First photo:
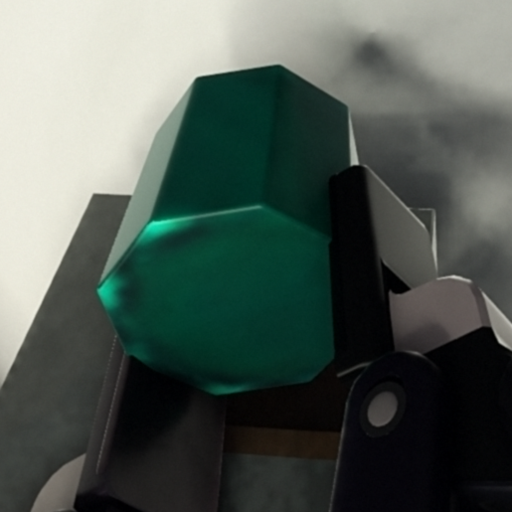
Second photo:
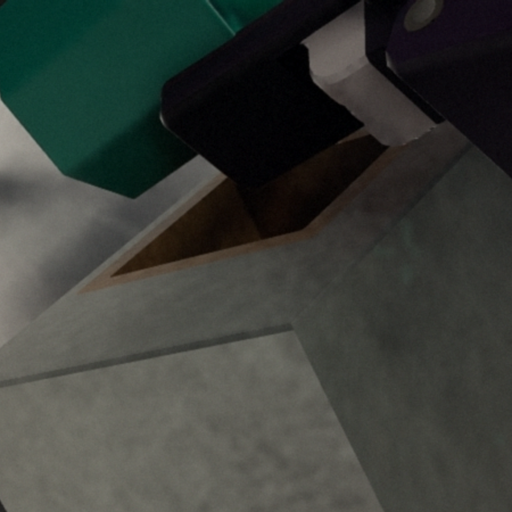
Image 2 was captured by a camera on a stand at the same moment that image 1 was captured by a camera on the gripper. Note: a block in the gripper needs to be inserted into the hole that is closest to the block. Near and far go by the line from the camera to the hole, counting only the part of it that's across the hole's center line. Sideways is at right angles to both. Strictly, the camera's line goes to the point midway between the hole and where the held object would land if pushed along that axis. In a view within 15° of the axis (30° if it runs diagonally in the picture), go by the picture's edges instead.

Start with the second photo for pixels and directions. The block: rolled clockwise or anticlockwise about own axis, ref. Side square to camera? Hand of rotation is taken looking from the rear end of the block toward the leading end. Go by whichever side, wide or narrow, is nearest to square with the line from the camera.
clockwise

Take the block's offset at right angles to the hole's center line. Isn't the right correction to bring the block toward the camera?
No

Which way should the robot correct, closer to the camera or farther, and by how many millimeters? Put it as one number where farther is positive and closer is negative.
+1.3 mm

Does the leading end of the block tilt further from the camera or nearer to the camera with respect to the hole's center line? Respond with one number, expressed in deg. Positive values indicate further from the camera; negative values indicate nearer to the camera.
-4

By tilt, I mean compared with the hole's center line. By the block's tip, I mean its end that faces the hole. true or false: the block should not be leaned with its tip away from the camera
false

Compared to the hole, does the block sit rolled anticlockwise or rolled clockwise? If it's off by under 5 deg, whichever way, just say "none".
anticlockwise

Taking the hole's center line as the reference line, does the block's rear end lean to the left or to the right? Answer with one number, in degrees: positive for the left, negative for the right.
12
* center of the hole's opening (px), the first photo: (286, 321)
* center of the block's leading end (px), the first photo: (271, 296)
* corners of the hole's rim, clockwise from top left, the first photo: (220, 228), (394, 238), (371, 438), (161, 419)
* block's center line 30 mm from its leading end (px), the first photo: (232, 170)
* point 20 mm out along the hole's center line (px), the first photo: (268, 268)
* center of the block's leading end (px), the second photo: (234, 122)
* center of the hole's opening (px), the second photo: (262, 199)
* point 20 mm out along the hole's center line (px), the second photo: (208, 90)
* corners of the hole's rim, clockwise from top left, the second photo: (106, 279), (230, 175), (419, 119), (303, 229)
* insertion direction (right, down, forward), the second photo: [0.44, 0.85, 0.29]
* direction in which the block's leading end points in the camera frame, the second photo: [0.62, 0.76, 0.20]
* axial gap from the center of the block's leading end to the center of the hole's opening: 13.8 mm
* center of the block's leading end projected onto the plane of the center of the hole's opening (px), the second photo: (271, 197)
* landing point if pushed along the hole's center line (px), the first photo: (284, 330)

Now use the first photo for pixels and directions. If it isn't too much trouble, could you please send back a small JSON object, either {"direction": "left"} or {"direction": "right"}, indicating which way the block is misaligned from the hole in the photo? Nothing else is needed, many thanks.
{"direction": "left"}

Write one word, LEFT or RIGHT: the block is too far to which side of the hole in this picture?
LEFT

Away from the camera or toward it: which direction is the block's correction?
Away from the camera.

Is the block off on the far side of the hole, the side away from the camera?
No
